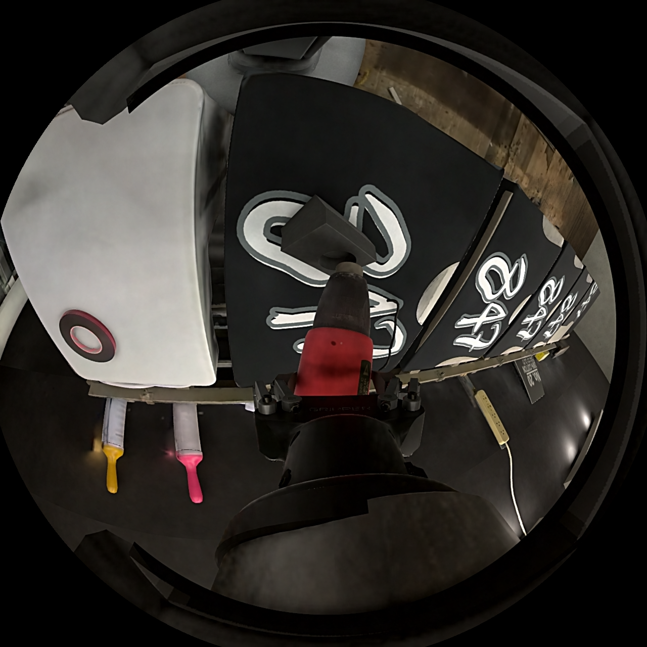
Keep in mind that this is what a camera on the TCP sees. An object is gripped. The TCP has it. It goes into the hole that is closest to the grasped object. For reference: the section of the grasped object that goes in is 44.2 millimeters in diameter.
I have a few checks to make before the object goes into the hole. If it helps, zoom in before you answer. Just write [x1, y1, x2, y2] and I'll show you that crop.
[260, 210, 460, 410]
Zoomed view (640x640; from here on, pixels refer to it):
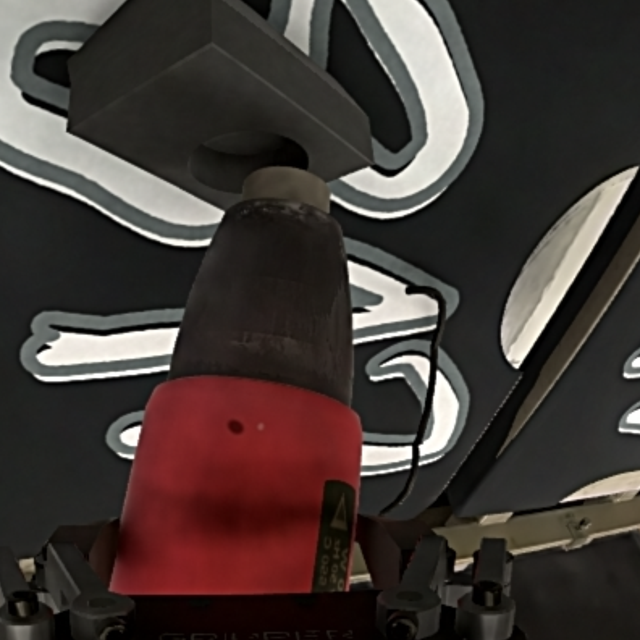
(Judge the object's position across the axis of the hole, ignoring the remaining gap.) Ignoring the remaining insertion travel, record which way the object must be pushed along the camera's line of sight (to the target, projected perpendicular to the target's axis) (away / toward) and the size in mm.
Away, 9.1 mm
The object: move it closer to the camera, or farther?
Farther
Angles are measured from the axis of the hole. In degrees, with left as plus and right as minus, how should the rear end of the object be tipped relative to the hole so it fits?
-10°
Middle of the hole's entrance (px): [248, 164]
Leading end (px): [287, 188]
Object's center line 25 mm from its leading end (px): [279, 249]
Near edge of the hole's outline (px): [245, 130]
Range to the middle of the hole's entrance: 29.1 cm
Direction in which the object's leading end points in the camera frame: [0.16, -0.95, 0.27]
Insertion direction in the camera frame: [-0.01, -0.96, 0.28]
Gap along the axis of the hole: 16.7 mm
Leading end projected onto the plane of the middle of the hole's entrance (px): [284, 150]
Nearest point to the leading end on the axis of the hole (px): [250, 202]
